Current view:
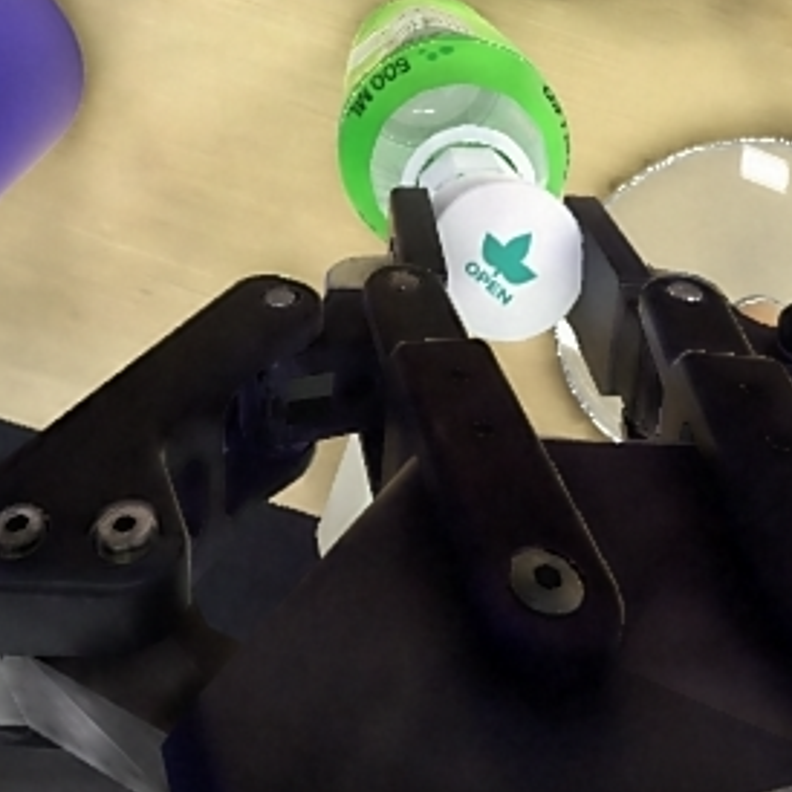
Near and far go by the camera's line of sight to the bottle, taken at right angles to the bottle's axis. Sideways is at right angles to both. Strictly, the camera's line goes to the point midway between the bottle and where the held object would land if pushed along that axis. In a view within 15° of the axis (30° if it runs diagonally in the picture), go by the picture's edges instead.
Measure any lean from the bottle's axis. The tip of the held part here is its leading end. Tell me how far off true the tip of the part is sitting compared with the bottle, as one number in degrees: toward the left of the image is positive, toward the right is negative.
7°
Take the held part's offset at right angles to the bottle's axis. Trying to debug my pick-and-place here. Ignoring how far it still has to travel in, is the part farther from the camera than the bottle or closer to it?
Farther
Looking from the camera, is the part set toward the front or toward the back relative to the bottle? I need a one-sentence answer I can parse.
It is set toward the back.
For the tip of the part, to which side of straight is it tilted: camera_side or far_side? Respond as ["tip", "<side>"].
["tip", "far_side"]
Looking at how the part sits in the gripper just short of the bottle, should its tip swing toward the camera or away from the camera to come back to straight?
Its tip should swing 12° toward the camera.
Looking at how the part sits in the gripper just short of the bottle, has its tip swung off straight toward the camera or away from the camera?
Its tip has swung 12° away from the camera.
